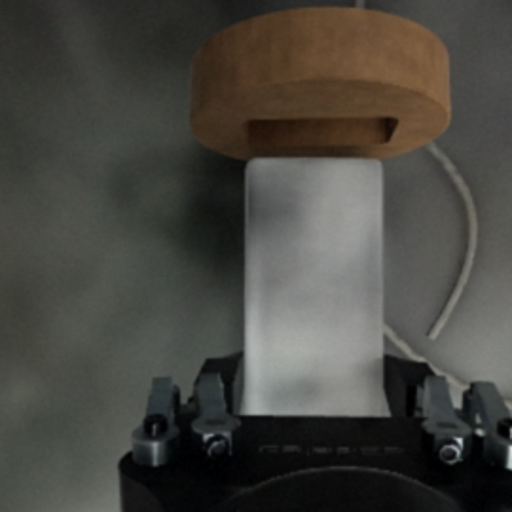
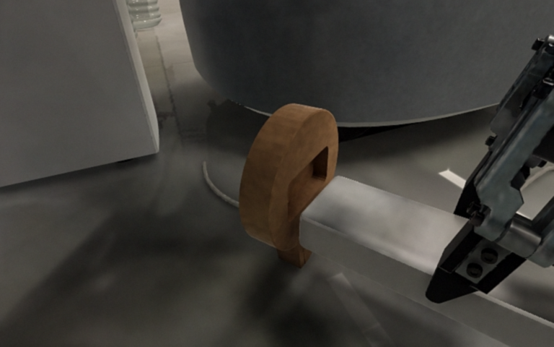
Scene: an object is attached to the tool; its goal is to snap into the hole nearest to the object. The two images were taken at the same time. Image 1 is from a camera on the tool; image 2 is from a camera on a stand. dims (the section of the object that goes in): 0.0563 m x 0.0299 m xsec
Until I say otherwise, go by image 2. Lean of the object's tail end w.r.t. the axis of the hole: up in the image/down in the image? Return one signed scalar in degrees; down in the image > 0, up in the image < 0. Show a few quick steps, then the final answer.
Leading end at [317, 207]
50 mm back along its center line: [387, 235]
If it were straight, that would be at [388, 233]
The difference has a component of 2.5 px down in the image
At about 1.6 px/mm, that's 2.5 / 1.6 = 1.6 mm
Its tail end leans asin(1.6 / 50) = 2° that way, so its leading end points up in the image
Final answer: 2
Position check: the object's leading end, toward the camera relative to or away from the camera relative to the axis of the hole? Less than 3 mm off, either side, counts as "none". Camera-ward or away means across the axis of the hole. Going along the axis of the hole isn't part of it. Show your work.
Image 2: leading end at [317, 207], hole at [309, 182]
Image 1: leading end at [313, 164], hole at [319, 132]
Let g be the gap along the axis, d the offset away from image 2's camera, and s the offset downward in image 2
s ≈ 15.0 mm
In image 2 it looks 10.5 mm out along the axis: 0.93 g + 0.36 d - 0.01 s = 10.5
In image 1 it looks -2.6 mm across the axis (right is positive): 0.73 d - 0.68 s = -2.6
Solving: g = 7.4 mm, d = 10.4 mm
Final answer: Away
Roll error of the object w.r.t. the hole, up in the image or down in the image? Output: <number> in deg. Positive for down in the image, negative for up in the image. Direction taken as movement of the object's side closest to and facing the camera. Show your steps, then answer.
Across its leading end, its midline runs from [315, 221] to [318, 192]
Matched to the hole, that would run from [316, 221] to [318, 192]
So it's rolled about 1° up in the image
Final answer: -1
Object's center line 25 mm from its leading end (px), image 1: [313, 223]
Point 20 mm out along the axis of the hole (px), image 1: [320, 183]
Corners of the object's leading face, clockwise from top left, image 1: [248, 155], [381, 156], [372, 172], [253, 172]
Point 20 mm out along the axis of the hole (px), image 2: [336, 190]
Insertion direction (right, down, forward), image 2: [-0.84, -0.28, 0.46]
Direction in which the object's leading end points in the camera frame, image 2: [-0.83, -0.30, 0.47]
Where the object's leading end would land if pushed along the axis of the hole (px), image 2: [307, 204]
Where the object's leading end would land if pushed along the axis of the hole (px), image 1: [313, 147]
